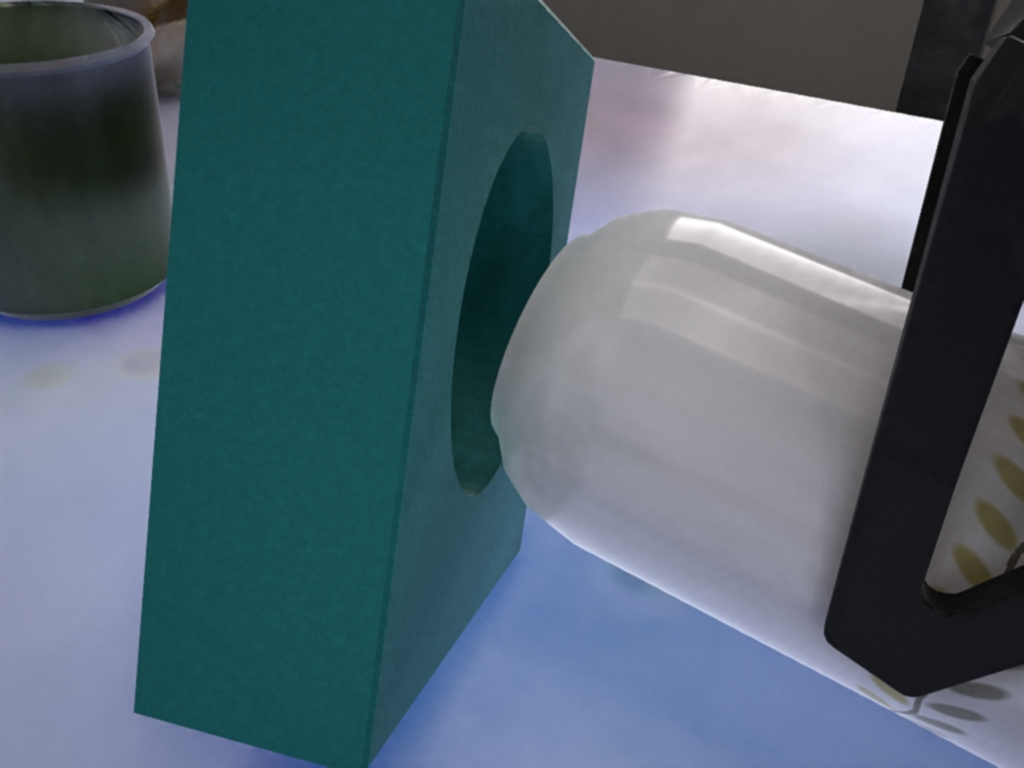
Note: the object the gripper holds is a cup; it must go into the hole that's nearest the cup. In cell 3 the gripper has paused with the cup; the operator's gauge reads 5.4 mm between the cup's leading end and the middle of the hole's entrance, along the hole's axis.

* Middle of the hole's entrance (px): (508, 315)
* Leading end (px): (542, 335)
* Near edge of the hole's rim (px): (461, 305)
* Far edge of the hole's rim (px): (541, 321)
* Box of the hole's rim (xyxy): [450, 127, 553, 496]
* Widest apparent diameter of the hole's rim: 373 px
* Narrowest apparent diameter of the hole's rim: 82 px
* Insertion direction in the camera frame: [-0.96, -0.18, 0.20]
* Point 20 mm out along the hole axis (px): (622, 334)
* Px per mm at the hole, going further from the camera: 1.2
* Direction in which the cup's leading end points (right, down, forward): [-0.88, -0.42, 0.25]
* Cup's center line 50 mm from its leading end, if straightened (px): (829, 385)
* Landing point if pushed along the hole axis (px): (513, 330)
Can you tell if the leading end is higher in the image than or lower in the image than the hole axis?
Lower
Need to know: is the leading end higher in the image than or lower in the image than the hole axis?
Lower
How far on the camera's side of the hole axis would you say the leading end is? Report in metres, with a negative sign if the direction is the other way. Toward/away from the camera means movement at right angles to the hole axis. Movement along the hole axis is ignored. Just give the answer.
-0.006
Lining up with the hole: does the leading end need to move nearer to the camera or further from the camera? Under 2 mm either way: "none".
Nearer
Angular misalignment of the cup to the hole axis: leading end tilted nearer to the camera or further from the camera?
Further
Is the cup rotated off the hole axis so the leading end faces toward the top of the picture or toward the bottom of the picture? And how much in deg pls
Up, 14 degrees
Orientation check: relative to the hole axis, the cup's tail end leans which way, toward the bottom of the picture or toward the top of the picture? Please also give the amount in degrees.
Down, 14 degrees
